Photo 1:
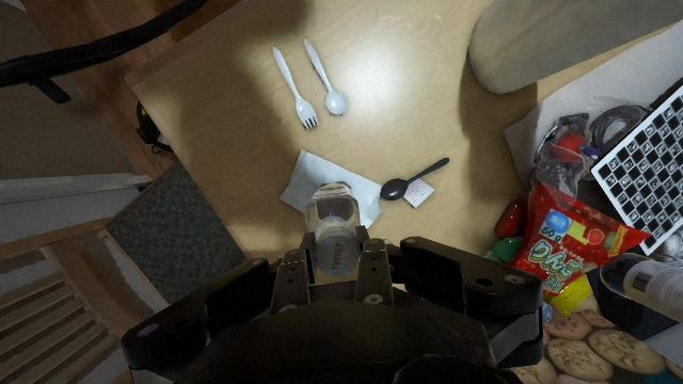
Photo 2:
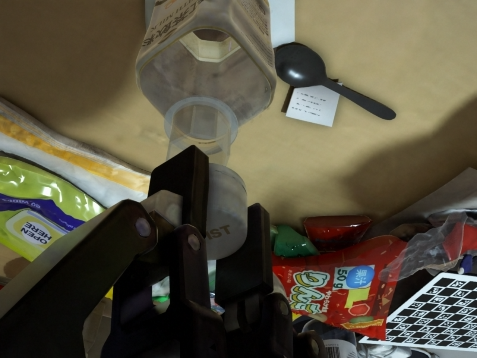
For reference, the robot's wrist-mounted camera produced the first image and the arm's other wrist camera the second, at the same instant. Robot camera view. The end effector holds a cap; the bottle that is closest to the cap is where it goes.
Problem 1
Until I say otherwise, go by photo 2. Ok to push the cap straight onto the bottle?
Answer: Not yet. Swing the cap's tail end 3 deg left and 3 deg to the far side, pivoting on its leading end. Move the cap 5 mm left and 3 mm to the near side. Then push it straight on.
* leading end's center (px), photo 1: [337, 246]
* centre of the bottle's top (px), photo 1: [331, 241]
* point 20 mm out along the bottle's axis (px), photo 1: [330, 250]
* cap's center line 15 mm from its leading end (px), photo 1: [337, 253]
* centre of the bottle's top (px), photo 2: [197, 157]
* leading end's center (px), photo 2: [205, 194]
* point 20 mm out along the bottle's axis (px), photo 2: [193, 193]
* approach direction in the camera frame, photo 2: [0.01, -0.70, 0.71]
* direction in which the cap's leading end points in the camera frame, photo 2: [-0.05, -0.67, 0.74]
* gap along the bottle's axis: 17 mm
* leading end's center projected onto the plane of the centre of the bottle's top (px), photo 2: [208, 163]
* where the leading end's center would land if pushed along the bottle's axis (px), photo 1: [337, 238]

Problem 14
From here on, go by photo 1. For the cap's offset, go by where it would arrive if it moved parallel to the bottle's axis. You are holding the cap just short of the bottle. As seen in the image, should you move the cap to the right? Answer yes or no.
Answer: No

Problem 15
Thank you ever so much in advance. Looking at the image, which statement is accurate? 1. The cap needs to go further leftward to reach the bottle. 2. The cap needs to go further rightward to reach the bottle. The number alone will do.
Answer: 1

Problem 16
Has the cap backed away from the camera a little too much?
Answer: No
